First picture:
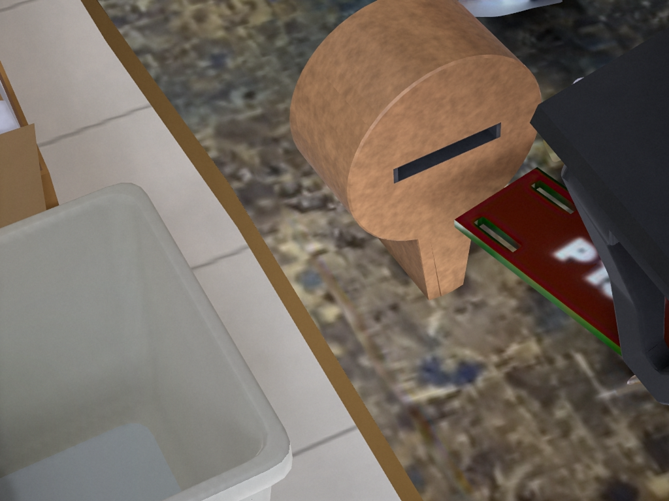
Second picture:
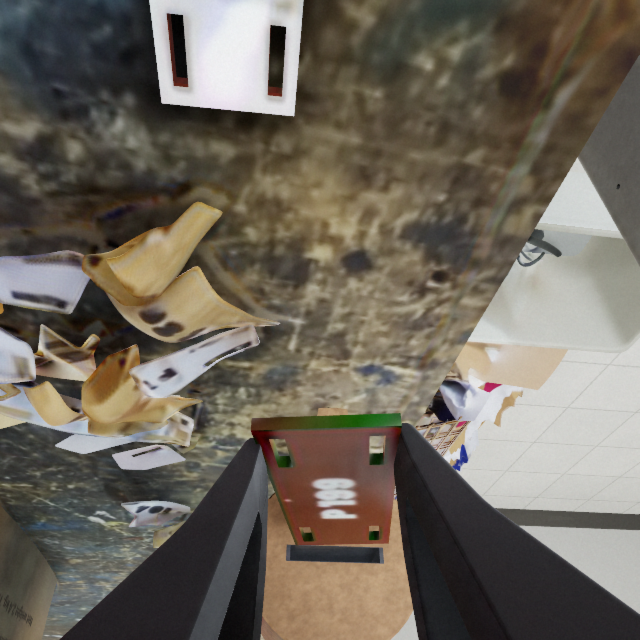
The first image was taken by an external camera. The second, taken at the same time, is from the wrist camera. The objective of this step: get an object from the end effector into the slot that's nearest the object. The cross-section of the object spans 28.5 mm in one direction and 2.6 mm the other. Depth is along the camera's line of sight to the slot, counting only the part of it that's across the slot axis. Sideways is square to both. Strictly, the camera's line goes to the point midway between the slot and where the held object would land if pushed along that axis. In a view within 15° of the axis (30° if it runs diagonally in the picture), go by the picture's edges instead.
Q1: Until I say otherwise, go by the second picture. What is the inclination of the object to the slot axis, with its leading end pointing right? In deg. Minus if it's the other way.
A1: 7
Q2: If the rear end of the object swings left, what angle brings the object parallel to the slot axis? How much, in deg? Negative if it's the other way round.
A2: -7
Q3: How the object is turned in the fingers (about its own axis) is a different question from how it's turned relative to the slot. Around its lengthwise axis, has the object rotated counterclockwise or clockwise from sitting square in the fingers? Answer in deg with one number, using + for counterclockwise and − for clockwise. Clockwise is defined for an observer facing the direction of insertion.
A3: -2
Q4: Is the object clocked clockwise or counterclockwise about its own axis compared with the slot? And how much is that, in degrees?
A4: 0°
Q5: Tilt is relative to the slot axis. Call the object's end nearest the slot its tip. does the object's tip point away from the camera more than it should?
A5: yes
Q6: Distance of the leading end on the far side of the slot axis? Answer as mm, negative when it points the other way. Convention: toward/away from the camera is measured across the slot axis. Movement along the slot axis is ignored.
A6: -2.5
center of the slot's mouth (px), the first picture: [447, 152]
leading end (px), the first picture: [496, 196]
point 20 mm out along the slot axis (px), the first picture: [489, 198]
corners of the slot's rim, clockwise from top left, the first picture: [397, 167], [496, 124], [496, 138], [398, 181]
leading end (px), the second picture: [341, 540]
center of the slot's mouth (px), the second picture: [335, 554]
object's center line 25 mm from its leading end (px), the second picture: [338, 514]
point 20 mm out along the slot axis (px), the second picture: [342, 534]
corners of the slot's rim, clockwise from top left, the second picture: [290, 545], [379, 548], [380, 562], [290, 560]
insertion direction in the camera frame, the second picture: [-0.09, 0.64, 0.76]
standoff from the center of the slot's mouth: 22.4 mm
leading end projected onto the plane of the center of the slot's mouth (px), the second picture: [334, 561]
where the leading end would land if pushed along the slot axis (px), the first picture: [449, 145]
